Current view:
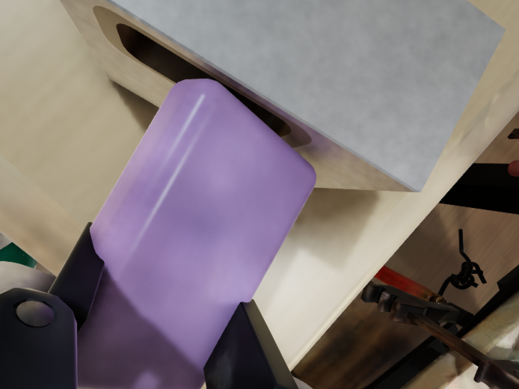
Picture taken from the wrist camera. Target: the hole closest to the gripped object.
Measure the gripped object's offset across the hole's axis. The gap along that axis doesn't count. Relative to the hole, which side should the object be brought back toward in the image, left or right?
Left
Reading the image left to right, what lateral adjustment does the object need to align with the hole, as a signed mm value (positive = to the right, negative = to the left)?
-17.9 mm
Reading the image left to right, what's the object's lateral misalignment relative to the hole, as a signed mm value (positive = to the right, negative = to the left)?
+17.9 mm
